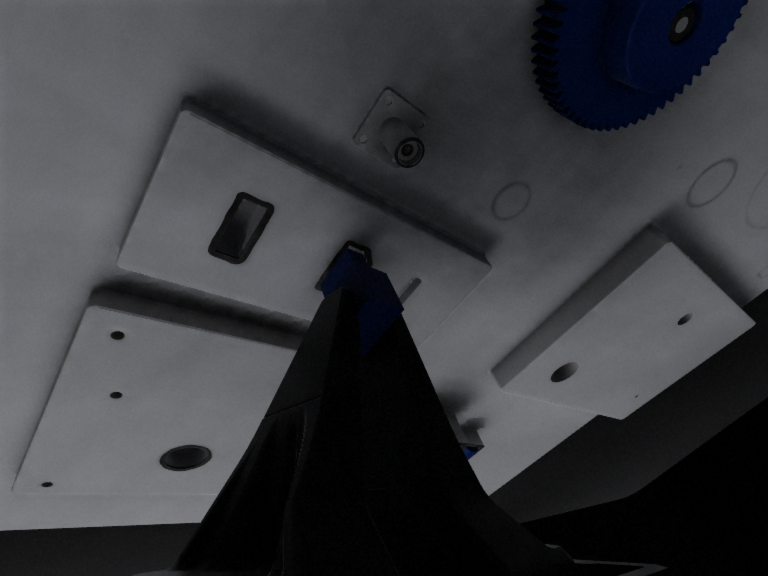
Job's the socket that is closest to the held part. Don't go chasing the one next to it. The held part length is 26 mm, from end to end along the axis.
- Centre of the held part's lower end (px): (343, 270)
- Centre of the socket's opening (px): (346, 271)
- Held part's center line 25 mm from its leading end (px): (365, 325)
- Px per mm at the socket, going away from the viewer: 2.2
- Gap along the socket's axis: 4 mm
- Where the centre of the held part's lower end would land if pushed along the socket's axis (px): (341, 263)
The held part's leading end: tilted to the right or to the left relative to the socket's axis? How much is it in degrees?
Left, 1 degree
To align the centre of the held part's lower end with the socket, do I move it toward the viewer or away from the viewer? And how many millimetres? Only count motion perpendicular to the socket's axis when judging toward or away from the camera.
Away, 4 mm
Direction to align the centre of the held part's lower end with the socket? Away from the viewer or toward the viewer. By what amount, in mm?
Away, 4 mm
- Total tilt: 1 degree
